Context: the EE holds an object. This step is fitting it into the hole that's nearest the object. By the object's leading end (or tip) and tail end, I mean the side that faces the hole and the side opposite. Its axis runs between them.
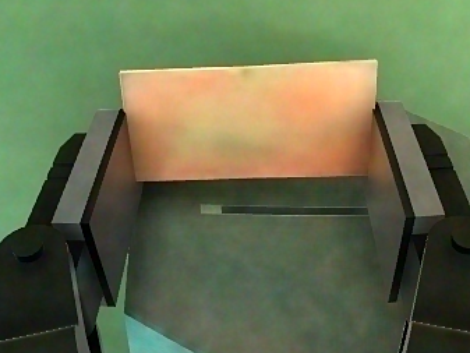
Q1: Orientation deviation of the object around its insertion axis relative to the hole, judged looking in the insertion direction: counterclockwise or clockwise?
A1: clockwise
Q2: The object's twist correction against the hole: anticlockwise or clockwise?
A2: The twist correction is anticlockwise.
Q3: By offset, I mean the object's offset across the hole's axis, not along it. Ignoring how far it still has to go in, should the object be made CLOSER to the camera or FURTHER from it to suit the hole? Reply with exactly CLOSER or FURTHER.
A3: FURTHER
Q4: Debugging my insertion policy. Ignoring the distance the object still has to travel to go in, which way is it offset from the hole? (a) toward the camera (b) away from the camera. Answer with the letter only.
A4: a
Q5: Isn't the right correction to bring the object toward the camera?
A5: No
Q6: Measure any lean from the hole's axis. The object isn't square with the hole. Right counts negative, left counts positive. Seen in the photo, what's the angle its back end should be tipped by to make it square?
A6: -14.7°
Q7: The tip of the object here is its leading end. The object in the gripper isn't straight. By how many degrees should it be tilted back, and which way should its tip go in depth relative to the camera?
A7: 15.2°, tip away from the camera
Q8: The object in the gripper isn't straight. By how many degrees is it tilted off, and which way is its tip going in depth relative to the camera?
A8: 15.2°, tip toward the camera
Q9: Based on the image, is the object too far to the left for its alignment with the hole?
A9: Yes
